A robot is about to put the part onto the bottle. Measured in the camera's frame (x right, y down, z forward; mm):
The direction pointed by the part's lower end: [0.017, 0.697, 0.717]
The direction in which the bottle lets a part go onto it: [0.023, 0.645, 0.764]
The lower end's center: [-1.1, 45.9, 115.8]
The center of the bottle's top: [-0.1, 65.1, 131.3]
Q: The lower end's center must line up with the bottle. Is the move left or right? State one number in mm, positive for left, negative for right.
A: -0.5
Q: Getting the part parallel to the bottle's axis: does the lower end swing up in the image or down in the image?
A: Up
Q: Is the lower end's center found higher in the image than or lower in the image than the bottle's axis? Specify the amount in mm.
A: 4.7 mm higher
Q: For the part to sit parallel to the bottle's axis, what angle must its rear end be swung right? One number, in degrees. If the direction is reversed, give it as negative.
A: 0
